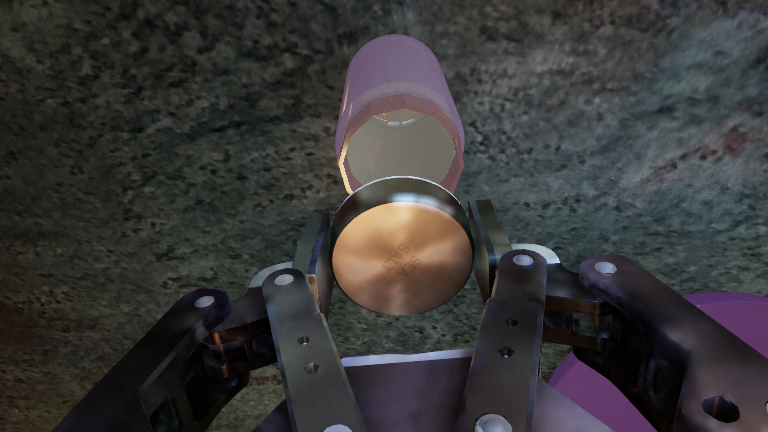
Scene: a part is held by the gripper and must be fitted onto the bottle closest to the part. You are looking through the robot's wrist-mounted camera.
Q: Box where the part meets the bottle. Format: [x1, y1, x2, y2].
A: [230, 100, 560, 430]
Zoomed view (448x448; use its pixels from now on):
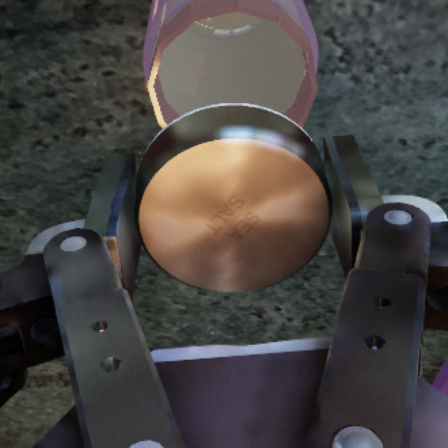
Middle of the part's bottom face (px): (230, 185)
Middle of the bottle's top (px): (232, 87)
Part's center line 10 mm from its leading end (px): (233, 210)
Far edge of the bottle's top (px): (238, 160)
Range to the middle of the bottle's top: 16.8 cm
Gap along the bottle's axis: 3.7 mm
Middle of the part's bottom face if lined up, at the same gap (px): (233, 94)
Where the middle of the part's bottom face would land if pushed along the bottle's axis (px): (230, 177)
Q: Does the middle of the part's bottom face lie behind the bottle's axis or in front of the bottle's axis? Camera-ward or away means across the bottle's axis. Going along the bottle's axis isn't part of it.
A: Behind
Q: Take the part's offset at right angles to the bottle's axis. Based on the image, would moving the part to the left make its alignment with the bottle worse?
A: Yes
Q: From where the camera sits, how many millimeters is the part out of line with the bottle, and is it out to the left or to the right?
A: 2.2 mm, to the left
